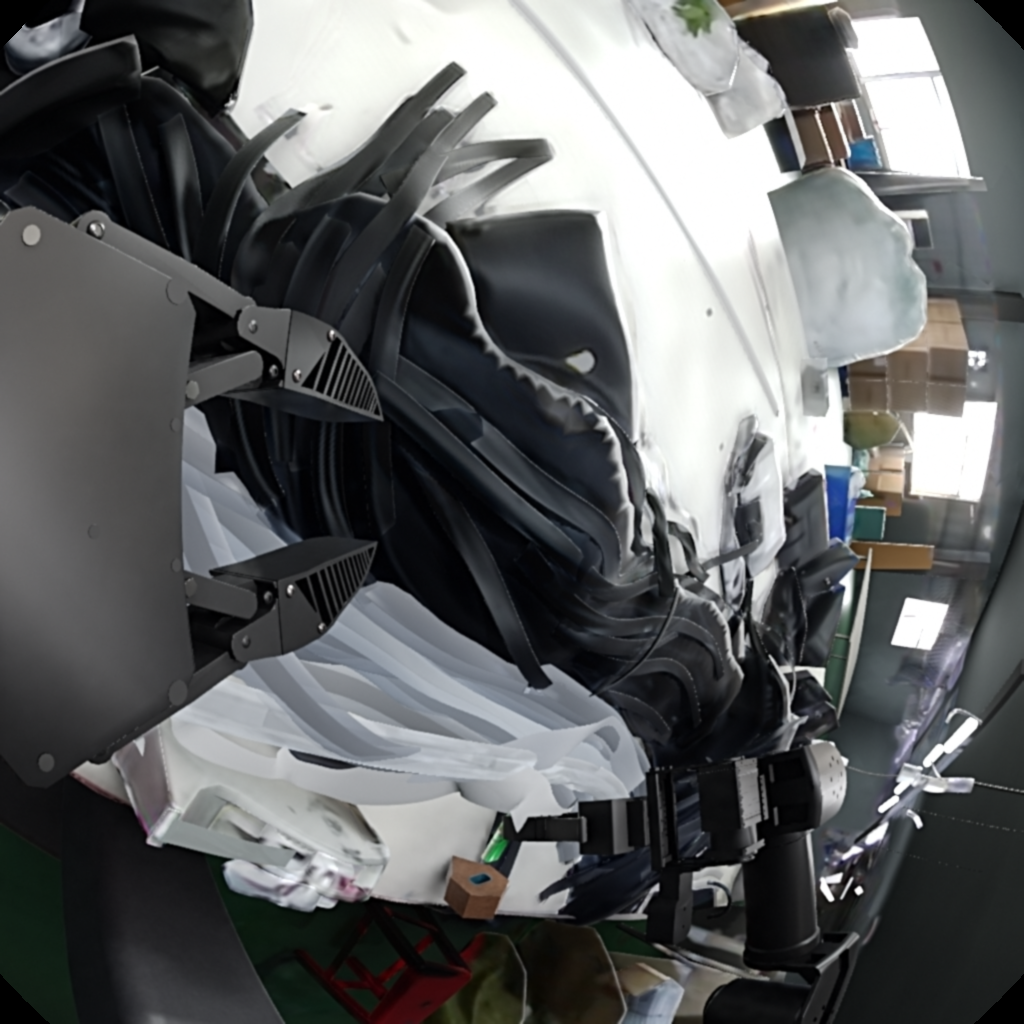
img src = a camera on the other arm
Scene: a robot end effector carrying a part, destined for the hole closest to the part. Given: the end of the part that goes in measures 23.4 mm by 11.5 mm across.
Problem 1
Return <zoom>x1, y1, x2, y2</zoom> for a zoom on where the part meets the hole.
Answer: <zoom>450, 810, 550, 910</zoom>
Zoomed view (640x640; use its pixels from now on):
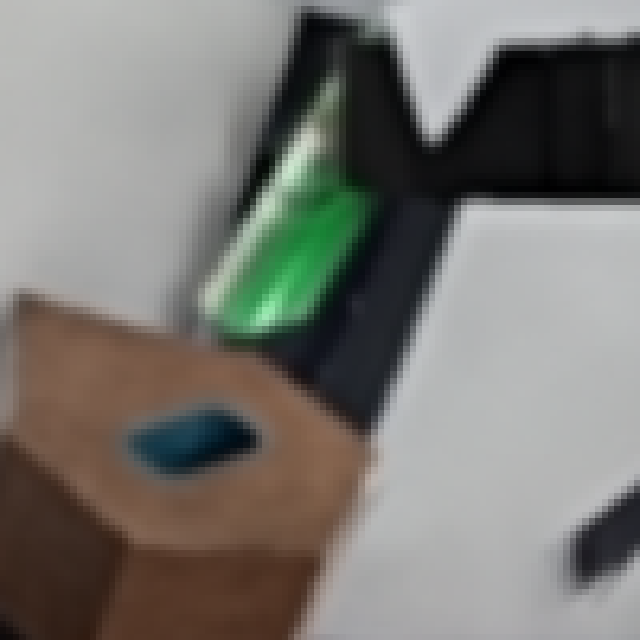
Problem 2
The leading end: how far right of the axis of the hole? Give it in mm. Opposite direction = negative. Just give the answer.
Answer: 1.8
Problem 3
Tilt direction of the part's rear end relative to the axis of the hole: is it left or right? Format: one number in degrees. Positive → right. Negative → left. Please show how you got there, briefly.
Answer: Leading end at x=247, y=317
30 mm back along its center line: x=321, y=197
If it were straight, that would be at x=289, y=194
The difference has a component of 32.2 px right
At about 5.7 px/mm, that's 32.2 / 5.7 = 5.6 mm
Its rear end leans asin(5.6 / 30) = 11° that way, so its leading end points left
So: 11
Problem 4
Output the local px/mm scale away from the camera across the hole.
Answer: 3.1
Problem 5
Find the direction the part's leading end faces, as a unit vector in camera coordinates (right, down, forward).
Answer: [-0.44, 0.88, -0.17]
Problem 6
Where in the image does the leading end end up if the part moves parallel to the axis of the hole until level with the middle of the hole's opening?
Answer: x=207, y=436
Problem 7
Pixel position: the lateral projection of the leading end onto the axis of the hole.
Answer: x=235, y=322
